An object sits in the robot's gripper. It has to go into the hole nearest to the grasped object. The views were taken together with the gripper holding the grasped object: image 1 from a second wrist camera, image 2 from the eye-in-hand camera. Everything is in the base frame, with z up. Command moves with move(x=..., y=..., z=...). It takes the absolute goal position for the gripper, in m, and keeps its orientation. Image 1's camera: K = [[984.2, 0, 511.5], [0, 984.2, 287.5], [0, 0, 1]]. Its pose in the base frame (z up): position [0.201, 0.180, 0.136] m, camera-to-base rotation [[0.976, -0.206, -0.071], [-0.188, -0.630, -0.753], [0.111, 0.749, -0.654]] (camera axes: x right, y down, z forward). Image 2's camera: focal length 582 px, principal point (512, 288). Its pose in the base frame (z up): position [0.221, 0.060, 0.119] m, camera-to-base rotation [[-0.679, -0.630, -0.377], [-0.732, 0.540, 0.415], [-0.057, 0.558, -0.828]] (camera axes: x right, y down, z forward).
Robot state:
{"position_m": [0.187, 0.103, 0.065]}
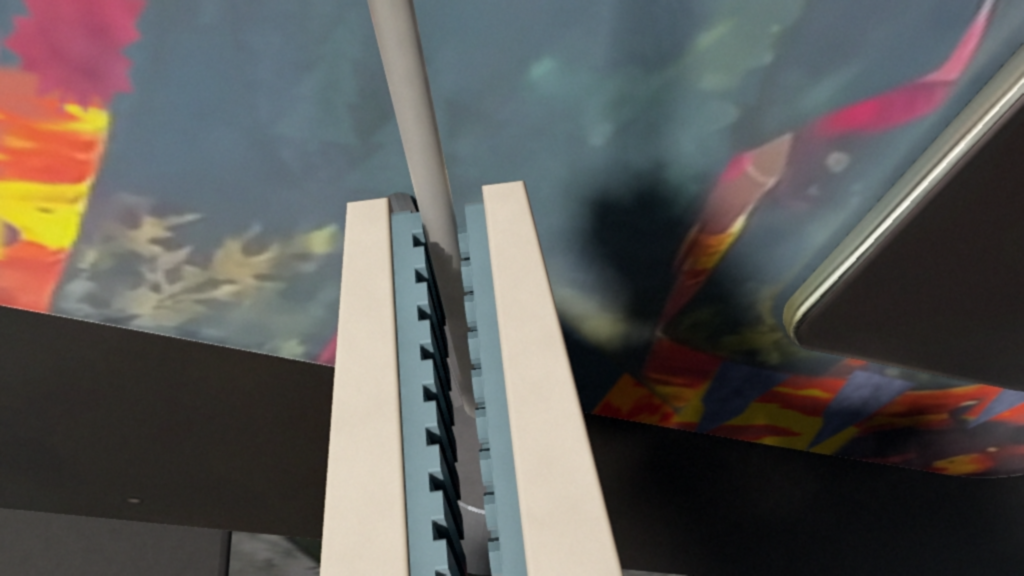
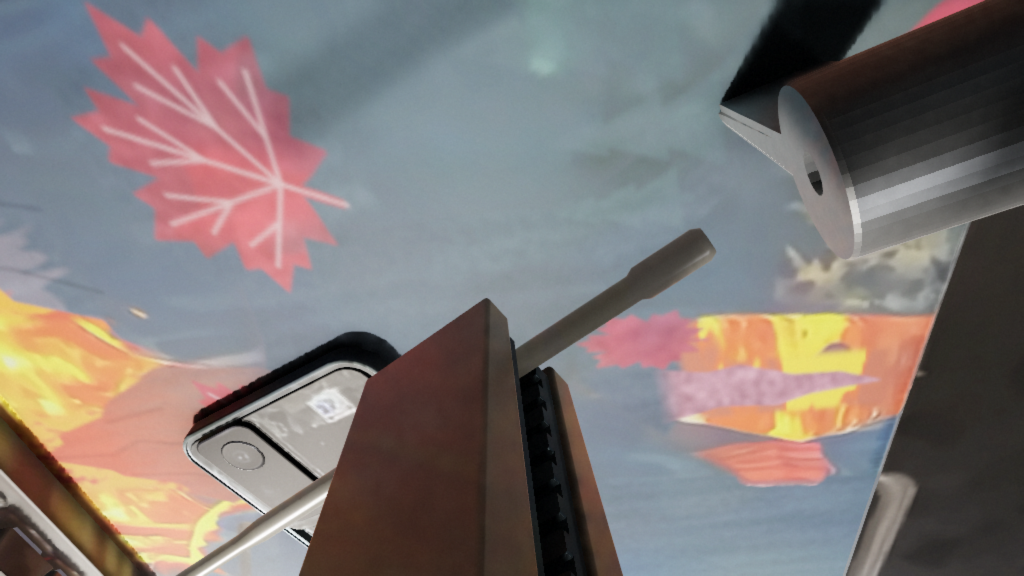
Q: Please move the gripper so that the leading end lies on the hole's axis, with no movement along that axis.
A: move(x=0.190, y=0.102, z=0.065)
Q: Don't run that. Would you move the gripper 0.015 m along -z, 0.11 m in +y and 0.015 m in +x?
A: move(x=0.202, y=0.213, z=0.050)
